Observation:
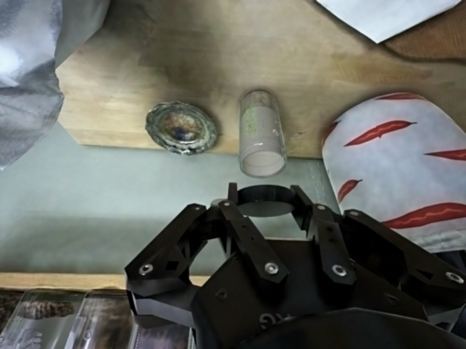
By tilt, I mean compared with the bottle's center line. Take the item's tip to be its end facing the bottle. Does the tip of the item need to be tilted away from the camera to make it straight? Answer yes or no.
yes
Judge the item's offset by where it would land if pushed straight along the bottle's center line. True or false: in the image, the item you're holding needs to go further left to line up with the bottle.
False
